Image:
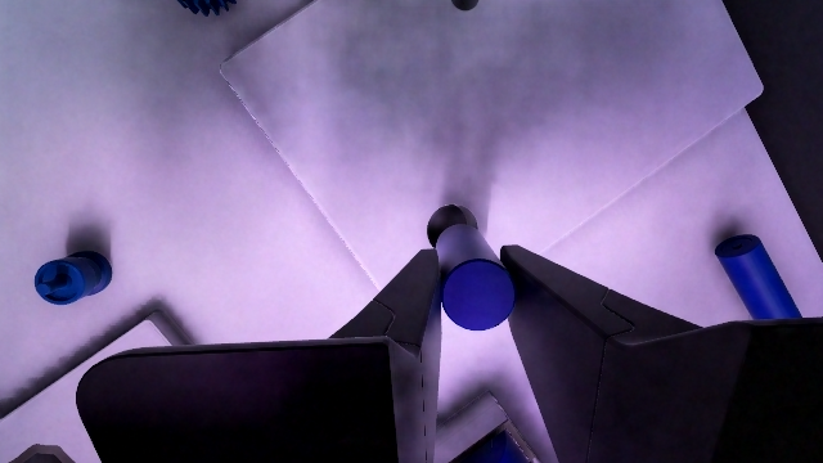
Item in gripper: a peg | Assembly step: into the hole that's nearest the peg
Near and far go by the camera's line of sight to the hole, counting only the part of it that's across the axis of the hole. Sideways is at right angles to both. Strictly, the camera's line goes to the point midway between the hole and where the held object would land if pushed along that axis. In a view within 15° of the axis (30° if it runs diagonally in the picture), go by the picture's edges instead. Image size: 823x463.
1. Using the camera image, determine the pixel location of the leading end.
(460, 248)

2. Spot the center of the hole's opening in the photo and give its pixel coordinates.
(452, 230)

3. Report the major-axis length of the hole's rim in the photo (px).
51 px

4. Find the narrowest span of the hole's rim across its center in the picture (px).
49 px

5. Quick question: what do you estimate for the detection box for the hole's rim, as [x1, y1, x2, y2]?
[427, 204, 477, 255]

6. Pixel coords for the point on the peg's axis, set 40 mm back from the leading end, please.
(474, 283)

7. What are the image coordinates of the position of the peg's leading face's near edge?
(439, 235)

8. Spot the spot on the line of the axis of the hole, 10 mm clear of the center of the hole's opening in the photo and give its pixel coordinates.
(460, 234)

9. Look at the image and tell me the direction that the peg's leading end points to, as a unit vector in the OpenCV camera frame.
[0.03, -0.16, 0.99]

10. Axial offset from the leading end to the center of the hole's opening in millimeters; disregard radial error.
Can't tell exactly from nearly end-on: probably 1 to 17 mm. A side view would help.

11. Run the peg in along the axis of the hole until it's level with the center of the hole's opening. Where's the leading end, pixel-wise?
(458, 246)

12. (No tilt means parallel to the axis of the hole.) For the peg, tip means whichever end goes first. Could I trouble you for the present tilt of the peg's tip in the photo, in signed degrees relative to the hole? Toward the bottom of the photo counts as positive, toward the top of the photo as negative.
-7°

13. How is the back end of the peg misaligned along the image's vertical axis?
Tilted down

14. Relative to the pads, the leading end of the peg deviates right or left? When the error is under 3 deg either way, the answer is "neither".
neither

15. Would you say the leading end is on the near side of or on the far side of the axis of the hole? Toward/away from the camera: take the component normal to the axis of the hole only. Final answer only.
far side

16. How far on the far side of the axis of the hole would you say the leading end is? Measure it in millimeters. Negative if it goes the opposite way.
4

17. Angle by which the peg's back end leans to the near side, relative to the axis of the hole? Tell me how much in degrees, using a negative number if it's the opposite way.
7

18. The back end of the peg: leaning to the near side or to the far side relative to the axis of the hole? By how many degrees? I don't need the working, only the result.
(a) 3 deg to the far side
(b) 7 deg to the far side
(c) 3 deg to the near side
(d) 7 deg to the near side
d
